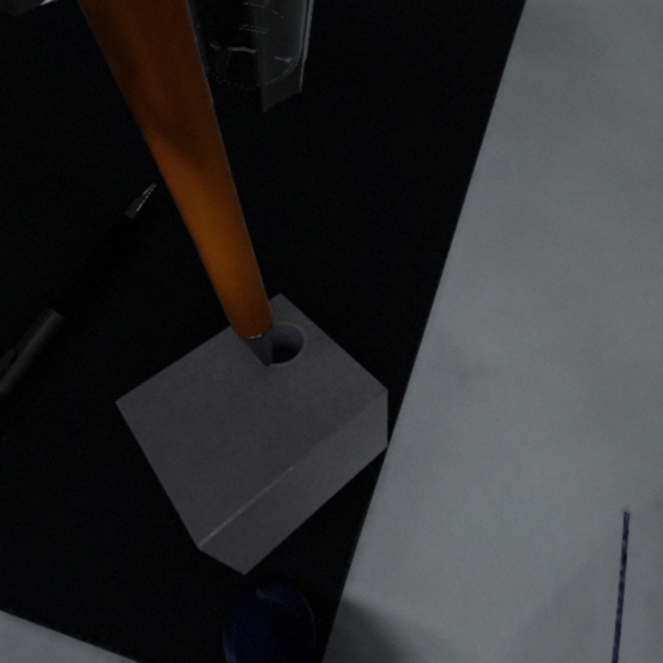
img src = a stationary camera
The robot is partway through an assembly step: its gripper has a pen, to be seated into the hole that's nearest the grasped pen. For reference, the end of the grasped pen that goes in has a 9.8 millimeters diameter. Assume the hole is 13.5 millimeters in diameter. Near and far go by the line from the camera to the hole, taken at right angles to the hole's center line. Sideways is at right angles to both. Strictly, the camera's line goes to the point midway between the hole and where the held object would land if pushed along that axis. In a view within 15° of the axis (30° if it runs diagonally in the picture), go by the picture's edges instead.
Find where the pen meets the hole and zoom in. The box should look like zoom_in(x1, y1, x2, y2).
zoom_in(130, 240, 350, 460)
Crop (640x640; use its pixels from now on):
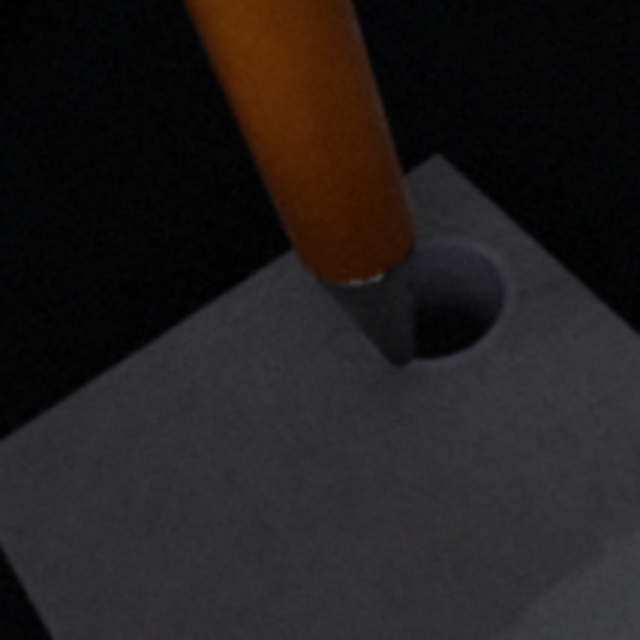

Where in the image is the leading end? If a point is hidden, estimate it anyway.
(401, 356)

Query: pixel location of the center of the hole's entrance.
(435, 299)

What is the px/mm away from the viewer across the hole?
8.2

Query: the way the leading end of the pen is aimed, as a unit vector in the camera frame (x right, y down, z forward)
[0.08, 0.60, 0.79]

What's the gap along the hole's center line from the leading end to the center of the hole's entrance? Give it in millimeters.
1 mm

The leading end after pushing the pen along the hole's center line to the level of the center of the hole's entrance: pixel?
(403, 362)

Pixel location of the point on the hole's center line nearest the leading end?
(433, 294)

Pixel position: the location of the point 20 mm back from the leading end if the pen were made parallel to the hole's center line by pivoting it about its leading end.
(345, 217)

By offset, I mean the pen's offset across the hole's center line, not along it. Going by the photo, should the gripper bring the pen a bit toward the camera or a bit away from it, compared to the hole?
A bit away from the camera, 6 mm.

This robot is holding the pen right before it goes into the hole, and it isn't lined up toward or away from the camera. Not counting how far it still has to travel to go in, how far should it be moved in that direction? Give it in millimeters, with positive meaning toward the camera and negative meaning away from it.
-6 mm

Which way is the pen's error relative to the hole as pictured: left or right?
Left

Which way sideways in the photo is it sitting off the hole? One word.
left

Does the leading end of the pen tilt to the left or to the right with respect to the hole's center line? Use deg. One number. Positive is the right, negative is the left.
-1.1

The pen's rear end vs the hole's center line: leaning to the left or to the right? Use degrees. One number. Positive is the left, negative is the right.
-1.1
